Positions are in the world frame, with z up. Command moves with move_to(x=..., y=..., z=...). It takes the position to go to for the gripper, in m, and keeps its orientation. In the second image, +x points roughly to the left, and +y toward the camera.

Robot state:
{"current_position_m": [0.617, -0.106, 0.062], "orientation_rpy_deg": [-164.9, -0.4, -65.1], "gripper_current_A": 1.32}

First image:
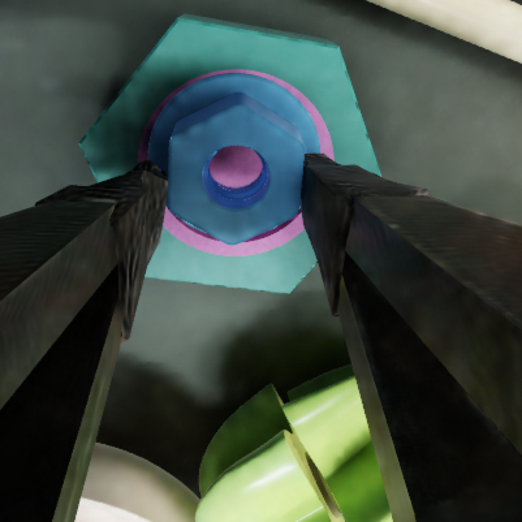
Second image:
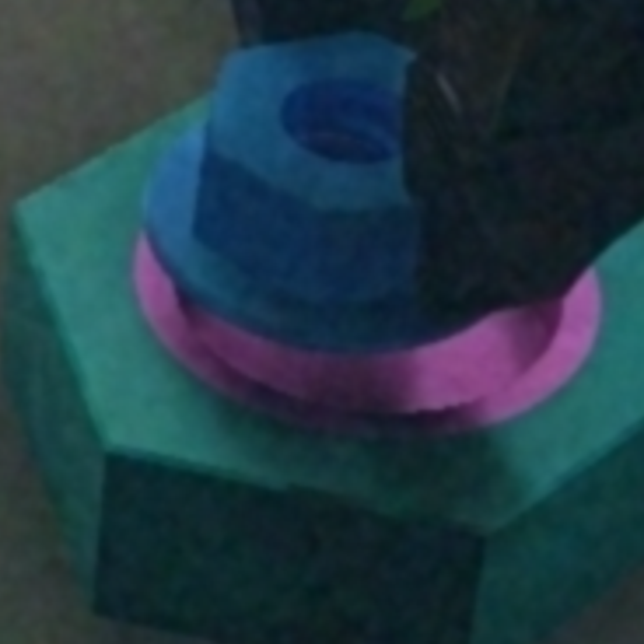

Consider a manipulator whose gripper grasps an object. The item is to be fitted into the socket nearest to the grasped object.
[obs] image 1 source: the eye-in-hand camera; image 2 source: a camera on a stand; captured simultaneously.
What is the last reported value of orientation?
[-164.9, -0.4, -65.1]
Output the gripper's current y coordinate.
-0.106 m
